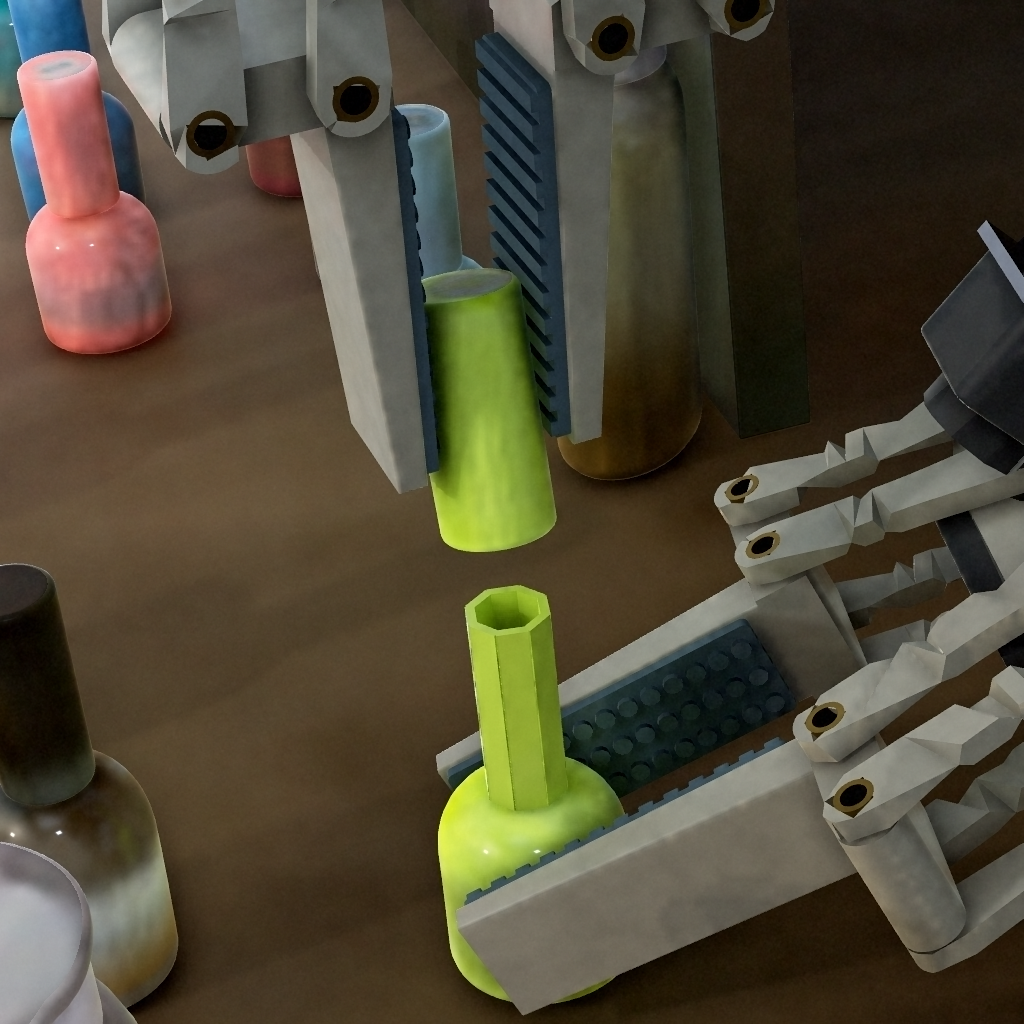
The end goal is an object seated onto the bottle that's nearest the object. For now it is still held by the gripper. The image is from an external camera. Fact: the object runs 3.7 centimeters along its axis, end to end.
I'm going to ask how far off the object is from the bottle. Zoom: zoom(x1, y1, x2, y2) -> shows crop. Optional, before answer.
zoom(140, 210, 740, 810)
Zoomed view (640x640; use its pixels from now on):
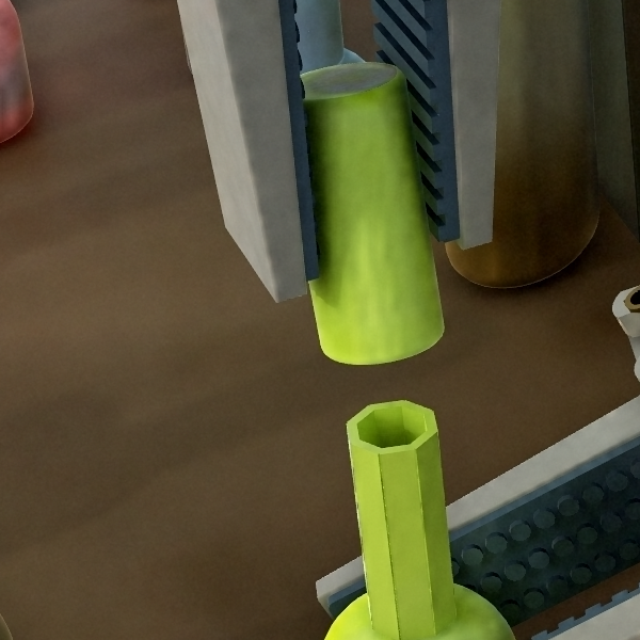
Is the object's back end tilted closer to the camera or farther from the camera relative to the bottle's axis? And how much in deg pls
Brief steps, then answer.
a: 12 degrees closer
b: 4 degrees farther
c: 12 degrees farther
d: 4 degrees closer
Bottom at [383, 342]
30 mm back along its center line: [347, 129]
If it were straight, that would be at [361, 147]
The difference has a component of 24.0 px farther from the camera
At about 3.79 px/mm, that's 24.0 / 3.79 = 6.3 mm
Its back end leans asin(6.3 / 30) = 12° that way, so its bottom points closer to the camera
Final answer: c
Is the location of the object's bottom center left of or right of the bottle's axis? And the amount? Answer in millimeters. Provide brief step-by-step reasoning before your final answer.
Bottom at [383, 342], bottle at [392, 426]
Gap along the axis ≈ 13.5 mm
Pushed straight on, it lands at [393, 424]
Its miss has a component of 1.4 px right
Scale that way ≈ 7.34 px/mm
Offset = 1.4 / 7.34 = 0.2 mm
Final answer: right, 0.2 mm
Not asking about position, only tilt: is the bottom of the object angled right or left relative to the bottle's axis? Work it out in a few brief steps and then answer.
Bottom at [383, 342]
30 mm back along its center line: [347, 129]
If it were straight, that would be at [361, 147]
The difference has a component of 12.1 px left
At about 7.77 px/mm, that's 12.1 / 7.77 = 1.6 mm
Its back end leans asin(1.6 / 30) = 3° that way, so its bottom points right
Final answer: right
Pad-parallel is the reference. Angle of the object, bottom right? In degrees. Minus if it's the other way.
0
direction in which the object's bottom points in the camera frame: [0.16, 0.92, 0.36]
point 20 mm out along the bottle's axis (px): [377, 304]
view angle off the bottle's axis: 55 degrees
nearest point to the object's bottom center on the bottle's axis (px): [382, 344]
